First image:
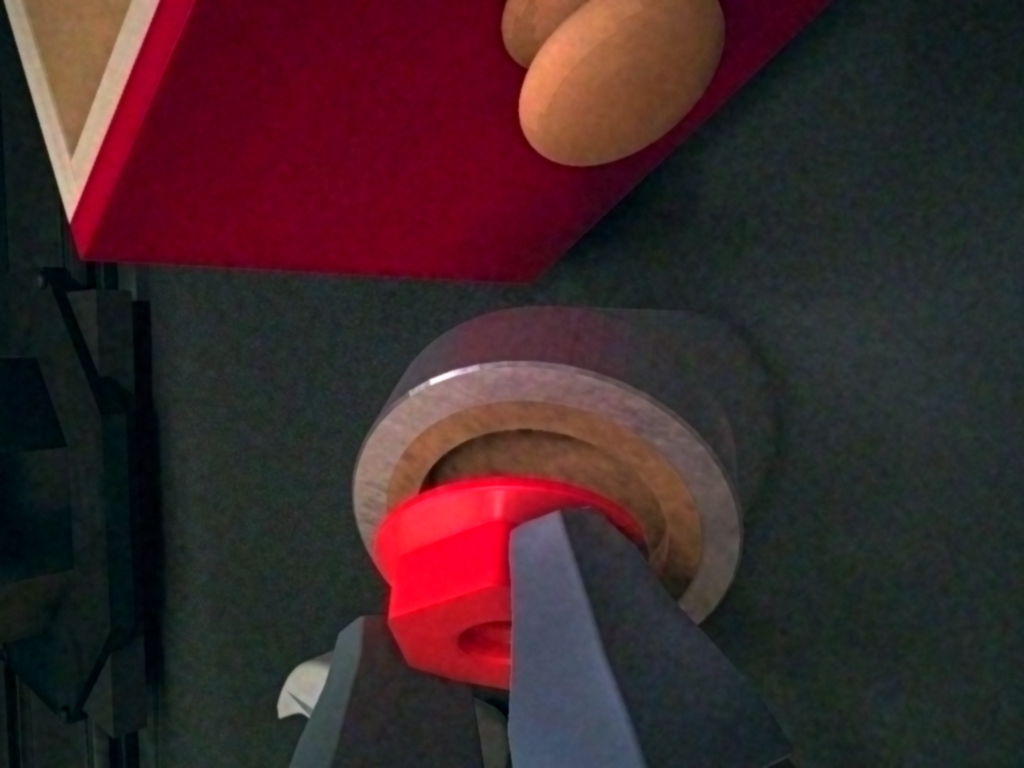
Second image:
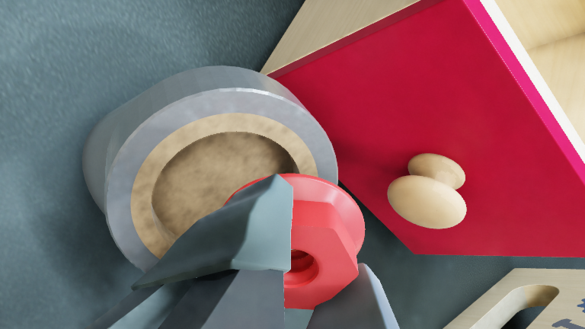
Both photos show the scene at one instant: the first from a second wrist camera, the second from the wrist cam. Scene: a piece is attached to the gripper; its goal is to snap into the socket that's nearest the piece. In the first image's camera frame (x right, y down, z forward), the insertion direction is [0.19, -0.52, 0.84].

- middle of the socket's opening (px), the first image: (538, 534)
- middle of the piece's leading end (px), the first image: (511, 552)
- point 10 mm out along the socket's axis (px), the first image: (528, 580)
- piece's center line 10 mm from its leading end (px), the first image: (510, 624)
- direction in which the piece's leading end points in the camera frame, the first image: [0.02, -0.74, 0.67]
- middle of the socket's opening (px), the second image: (229, 200)
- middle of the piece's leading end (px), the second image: (290, 230)
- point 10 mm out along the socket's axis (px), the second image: (237, 221)
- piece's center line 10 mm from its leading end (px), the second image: (290, 261)
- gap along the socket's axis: 16.7 mm
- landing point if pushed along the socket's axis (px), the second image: (272, 195)
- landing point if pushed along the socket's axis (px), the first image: (532, 475)
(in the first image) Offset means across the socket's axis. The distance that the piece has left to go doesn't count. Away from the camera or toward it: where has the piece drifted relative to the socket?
Toward it
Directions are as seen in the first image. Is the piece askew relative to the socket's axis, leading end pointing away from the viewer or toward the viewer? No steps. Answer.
toward
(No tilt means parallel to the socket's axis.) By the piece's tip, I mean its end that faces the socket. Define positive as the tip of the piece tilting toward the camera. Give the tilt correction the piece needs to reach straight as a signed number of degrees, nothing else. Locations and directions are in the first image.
-15
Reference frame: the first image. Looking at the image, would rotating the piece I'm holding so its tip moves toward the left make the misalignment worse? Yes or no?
Yes
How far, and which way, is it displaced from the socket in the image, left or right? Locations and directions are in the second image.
11.1 mm right
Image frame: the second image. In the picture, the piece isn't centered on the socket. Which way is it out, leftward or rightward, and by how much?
Rightward, 11.1 mm
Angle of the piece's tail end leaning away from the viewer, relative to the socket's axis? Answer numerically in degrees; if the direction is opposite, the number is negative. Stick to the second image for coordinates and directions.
1
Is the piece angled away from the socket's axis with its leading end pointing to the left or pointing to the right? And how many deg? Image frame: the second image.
right, 19°
